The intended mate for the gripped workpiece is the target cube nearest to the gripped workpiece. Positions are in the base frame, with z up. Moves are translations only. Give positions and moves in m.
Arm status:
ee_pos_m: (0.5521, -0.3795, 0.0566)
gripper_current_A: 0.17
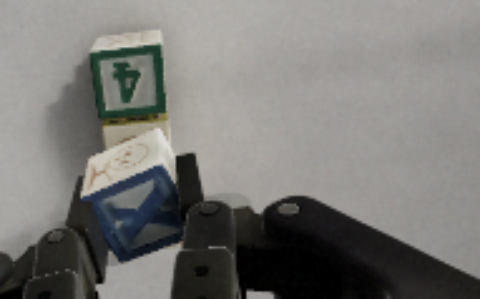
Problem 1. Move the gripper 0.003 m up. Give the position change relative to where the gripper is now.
(0.0000, 0.0000, 0.0030)
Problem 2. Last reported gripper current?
0.17 A
